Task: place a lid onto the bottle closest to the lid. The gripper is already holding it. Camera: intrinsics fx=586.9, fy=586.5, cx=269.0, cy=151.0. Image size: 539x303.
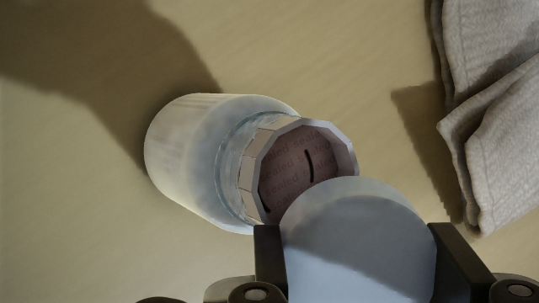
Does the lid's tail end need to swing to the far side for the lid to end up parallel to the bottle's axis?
yes
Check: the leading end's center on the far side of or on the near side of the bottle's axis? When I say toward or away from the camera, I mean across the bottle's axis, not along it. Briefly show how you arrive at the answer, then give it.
Leading end at (349, 246), bottle at (308, 180)
Gap along the axis ≈ 11.2 mm
Pushed straight on, it lands at (328, 237)
Its miss has a component of 38.1 px to the far side
Scale that way ≈ 2.71 px/mm
Offset = 38.1 / 2.71 = 14.1 mm
Answer: far side
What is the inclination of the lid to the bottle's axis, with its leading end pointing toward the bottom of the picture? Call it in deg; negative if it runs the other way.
-18
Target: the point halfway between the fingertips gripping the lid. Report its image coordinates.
(351, 252)
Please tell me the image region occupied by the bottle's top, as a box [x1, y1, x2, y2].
[251, 117, 359, 241]
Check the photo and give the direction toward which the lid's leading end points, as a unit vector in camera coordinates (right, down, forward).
[-0.02, -0.27, 0.96]
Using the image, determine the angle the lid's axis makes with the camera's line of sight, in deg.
26°
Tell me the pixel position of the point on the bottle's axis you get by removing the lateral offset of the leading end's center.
(328, 185)
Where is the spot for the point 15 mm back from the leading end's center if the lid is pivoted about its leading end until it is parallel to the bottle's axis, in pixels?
(380, 259)
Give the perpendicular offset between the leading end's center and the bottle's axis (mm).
20.2 mm
